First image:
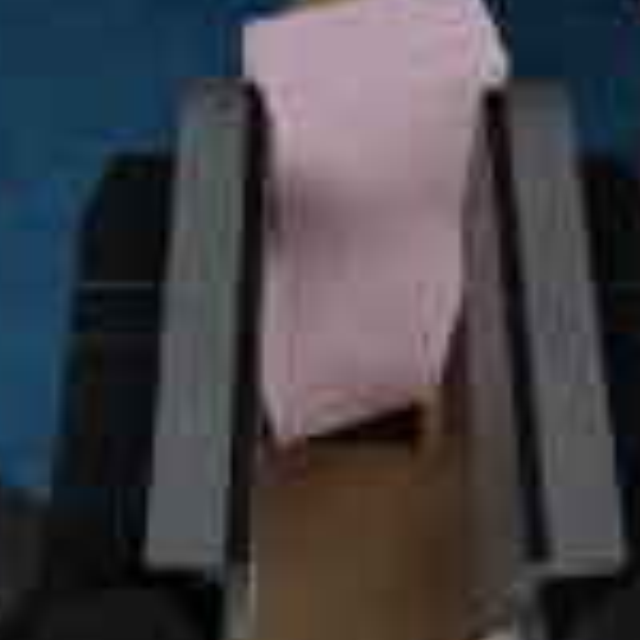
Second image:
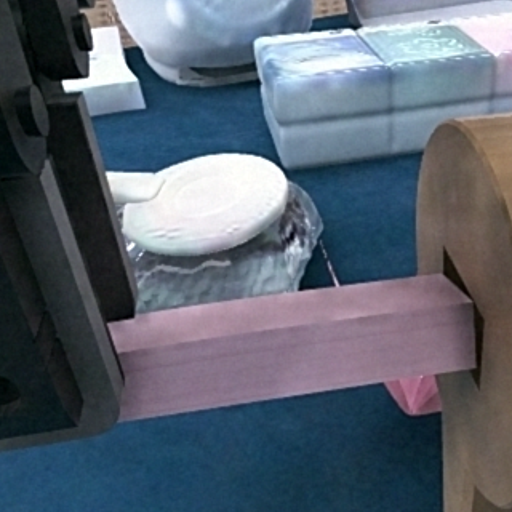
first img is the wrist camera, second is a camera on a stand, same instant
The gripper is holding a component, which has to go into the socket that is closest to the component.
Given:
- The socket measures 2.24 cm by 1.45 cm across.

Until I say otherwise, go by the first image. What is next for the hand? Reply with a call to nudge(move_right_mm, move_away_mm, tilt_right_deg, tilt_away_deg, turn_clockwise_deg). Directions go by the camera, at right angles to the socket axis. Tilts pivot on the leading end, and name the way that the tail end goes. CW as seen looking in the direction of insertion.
nudge(-0.1, -0.3, 0, 1, 19)
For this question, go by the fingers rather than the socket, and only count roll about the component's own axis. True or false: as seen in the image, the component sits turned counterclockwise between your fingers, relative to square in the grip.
True
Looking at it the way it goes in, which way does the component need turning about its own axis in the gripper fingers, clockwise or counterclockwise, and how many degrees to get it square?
17° clockwise
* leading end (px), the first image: (343, 375)
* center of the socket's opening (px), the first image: (343, 380)
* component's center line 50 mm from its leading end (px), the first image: (364, 192)
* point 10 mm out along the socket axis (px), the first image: (345, 349)
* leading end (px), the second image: (457, 317)
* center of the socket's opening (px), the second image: (460, 316)
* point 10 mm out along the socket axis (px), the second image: (402, 324)
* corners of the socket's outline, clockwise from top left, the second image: (443, 245), (484, 320), (479, 392), (442, 312)
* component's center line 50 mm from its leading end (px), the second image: (146, 360)
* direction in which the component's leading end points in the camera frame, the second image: [0.98, -0.13, 0.17]
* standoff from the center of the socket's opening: 0.1 cm
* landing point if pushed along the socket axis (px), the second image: (460, 317)
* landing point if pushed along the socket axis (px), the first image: (343, 377)
